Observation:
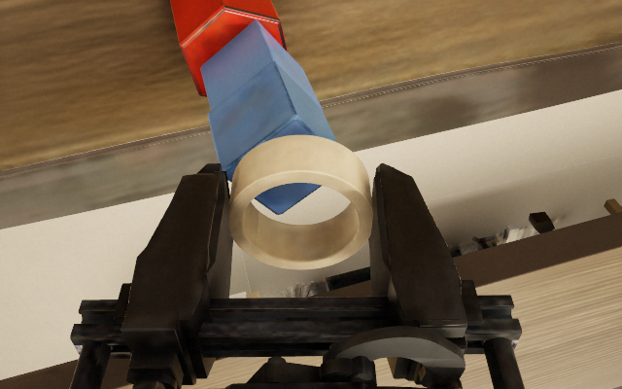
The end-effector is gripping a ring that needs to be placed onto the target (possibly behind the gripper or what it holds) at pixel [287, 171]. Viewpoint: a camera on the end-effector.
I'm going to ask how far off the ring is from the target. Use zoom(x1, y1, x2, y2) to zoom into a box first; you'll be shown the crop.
zoom(140, 20, 430, 310)
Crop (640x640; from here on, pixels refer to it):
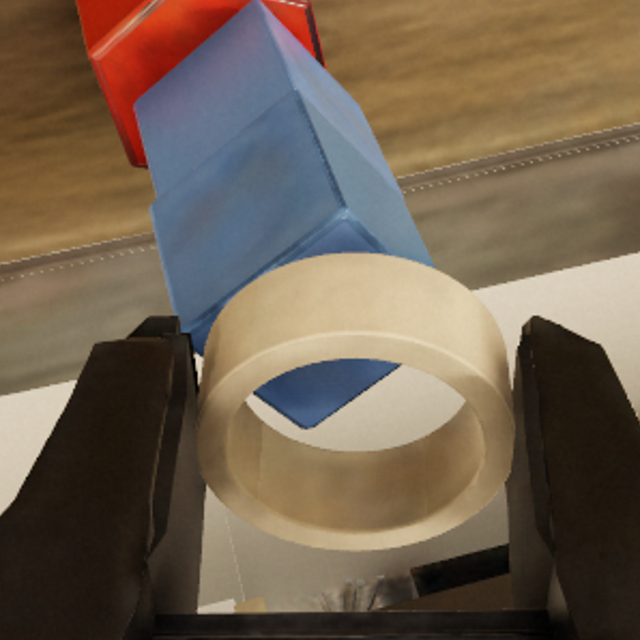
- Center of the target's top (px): (325, 332)
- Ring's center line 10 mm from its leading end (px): (355, 422)
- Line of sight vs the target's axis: 45°
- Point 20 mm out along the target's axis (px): (362, 437)
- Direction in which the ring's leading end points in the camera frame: [-0.01, -0.70, 0.71]
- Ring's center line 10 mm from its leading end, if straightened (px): (375, 422)
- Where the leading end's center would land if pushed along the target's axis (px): (341, 331)

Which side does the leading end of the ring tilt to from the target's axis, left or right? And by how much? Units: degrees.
Right, 14°

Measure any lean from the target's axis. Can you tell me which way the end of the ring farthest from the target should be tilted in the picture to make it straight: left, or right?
Right

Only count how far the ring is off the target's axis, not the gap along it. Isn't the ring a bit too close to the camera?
No

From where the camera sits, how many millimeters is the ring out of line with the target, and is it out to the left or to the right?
2 mm, to the right

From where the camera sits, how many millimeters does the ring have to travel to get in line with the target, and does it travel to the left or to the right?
2 mm, to the left

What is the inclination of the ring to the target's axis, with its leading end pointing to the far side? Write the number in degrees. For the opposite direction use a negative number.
5

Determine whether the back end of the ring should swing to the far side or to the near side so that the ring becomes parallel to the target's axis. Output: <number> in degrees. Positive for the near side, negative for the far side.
-5
